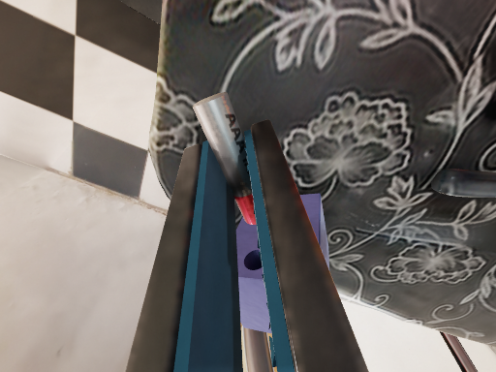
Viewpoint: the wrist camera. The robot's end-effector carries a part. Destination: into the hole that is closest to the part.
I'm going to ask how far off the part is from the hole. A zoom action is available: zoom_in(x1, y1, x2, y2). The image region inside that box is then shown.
zoom_in(140, 150, 340, 350)
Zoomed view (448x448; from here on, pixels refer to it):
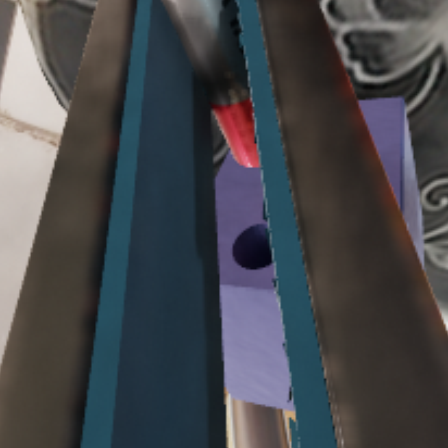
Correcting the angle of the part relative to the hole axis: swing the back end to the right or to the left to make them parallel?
right
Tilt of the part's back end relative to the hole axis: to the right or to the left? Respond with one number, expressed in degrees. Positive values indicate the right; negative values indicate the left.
-3
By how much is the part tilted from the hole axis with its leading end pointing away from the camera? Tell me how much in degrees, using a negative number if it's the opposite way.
2
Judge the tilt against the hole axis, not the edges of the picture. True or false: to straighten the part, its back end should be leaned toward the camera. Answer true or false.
false
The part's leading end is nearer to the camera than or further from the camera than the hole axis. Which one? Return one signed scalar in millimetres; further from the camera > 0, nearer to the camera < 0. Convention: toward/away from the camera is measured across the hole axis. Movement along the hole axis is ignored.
-2.3
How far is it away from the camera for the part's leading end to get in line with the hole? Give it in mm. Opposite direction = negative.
2.3
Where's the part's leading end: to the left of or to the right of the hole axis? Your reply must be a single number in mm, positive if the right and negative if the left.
7.0
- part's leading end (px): [265, 151]
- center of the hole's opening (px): [258, 245]
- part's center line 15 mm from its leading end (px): [235, 79]
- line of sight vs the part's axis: 52 degrees
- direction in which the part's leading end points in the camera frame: [0.33, 0.81, 0.48]
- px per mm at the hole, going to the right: 5.1
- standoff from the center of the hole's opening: 21.9 mm
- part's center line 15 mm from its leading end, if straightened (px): [238, 76]
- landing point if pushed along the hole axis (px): [296, 240]
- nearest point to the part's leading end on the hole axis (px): [223, 158]
